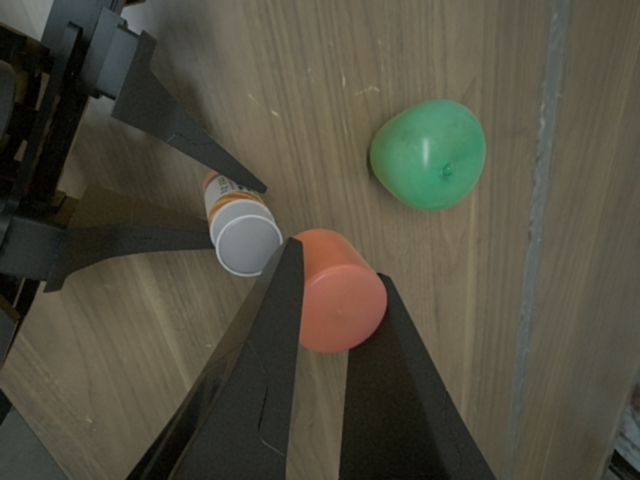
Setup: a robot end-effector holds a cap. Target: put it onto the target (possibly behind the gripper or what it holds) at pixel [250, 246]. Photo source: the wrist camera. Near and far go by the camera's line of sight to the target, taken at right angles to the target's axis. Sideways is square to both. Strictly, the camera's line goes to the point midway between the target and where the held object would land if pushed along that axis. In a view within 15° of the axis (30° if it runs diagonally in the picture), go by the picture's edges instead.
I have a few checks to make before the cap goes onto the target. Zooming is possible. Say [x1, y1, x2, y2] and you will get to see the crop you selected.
[140, 90, 410, 360]
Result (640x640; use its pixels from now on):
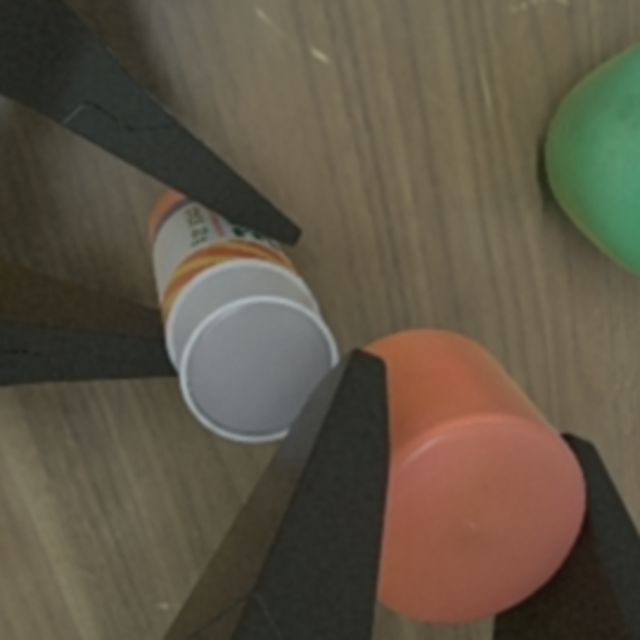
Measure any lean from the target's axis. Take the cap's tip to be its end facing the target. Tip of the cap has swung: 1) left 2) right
2
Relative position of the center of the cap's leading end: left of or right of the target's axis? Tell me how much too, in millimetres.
15 mm right
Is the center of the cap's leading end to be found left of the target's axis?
no
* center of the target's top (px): [262, 372]
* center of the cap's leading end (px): [415, 423]
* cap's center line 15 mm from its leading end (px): [449, 481]
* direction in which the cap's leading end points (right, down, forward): [-0.28, -0.39, 0.88]
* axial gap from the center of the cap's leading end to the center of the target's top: 25 mm
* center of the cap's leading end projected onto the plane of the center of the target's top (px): [365, 354]
